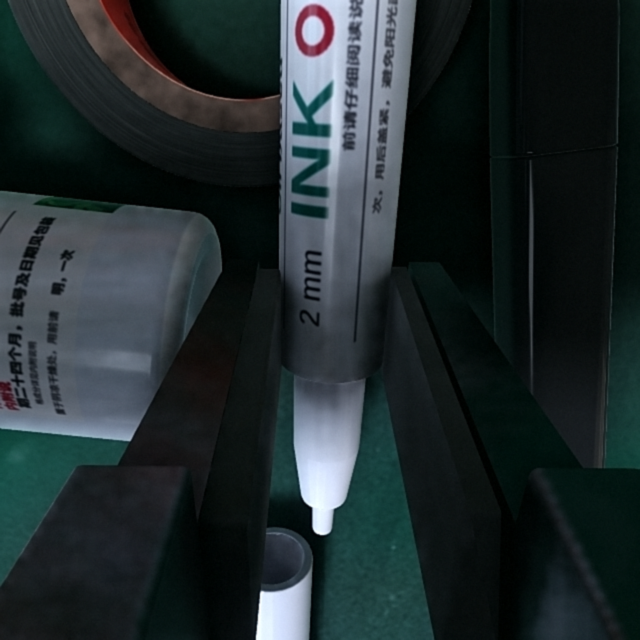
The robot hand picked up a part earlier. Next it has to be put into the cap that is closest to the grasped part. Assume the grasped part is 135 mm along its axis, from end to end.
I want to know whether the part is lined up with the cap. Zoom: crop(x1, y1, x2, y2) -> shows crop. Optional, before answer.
crop(90, 250, 480, 640)
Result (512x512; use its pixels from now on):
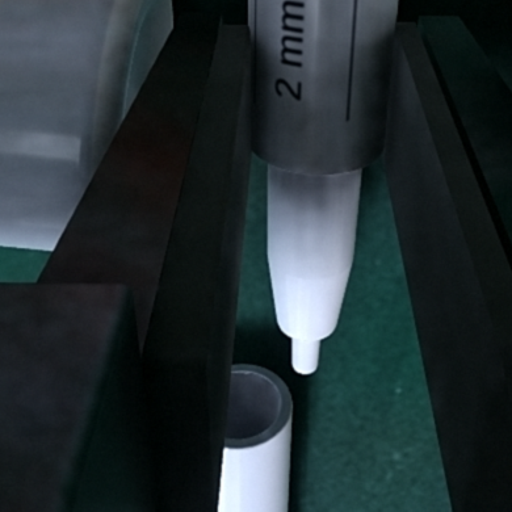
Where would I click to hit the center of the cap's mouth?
(240, 403)
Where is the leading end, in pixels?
(304, 371)
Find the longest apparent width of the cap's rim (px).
80
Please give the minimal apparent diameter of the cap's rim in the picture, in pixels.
66
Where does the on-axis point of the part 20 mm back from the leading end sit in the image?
(311, 237)
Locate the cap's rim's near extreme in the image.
(238, 438)
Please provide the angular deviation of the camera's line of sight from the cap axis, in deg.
41
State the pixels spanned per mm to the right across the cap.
7.1
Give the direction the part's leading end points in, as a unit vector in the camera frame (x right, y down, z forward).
[-0.04, 0.92, 0.39]
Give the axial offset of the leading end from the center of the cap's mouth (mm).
12.7
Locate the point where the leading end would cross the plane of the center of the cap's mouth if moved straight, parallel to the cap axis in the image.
(302, 440)
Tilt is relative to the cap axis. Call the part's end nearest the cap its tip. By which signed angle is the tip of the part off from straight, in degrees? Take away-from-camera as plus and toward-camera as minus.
-2°
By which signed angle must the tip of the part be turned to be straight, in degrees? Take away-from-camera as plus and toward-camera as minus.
+2°
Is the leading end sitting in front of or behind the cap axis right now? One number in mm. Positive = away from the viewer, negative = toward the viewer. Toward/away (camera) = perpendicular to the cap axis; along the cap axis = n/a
-6.1
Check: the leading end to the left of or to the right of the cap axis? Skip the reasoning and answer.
Right
